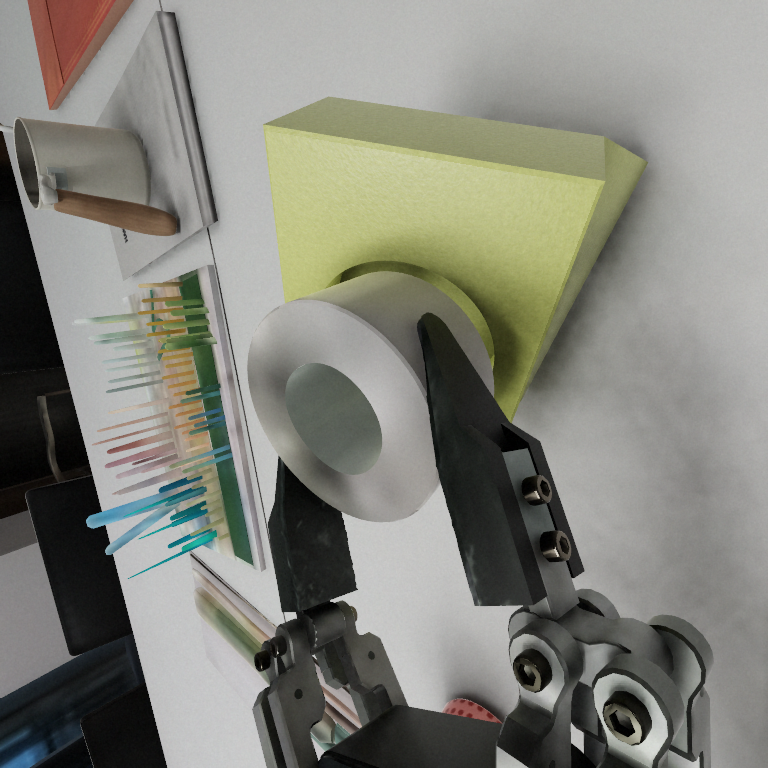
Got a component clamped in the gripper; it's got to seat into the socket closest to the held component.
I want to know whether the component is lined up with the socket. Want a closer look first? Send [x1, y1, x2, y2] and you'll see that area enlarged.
[250, 80, 650, 480]
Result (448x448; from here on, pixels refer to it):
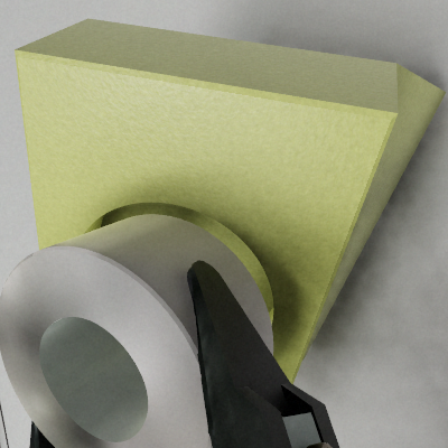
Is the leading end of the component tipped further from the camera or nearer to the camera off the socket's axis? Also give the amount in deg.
further, 6°
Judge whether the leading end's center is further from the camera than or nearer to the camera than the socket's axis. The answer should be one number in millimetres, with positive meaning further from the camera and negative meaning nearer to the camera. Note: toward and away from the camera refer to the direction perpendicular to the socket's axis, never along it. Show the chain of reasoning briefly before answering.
Leading end at [165, 327], socket at [167, 300]
Gap along the axis ≈ 15.4 mm
Pushed straight in, it lands at [181, 296]
Its miss has a component of 10.5 px nearer to the camera
Scale that way ≈ 2.52 px/mm
Offset = 10.5 / 2.52 = 4.2 mm
Final answer: -4.2
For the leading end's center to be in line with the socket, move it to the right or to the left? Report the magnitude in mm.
left, 3.3 mm
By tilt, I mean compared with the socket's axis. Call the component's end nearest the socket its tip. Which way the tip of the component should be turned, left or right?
It should be turned to the left.
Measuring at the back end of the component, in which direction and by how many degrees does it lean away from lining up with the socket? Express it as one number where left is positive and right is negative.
+18°
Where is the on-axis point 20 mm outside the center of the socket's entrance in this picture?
[144, 342]
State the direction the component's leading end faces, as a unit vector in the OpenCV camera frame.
[0.56, -0.40, 0.73]
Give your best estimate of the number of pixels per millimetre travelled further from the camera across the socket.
2.5
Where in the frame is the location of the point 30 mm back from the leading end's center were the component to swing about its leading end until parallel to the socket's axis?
[125, 406]
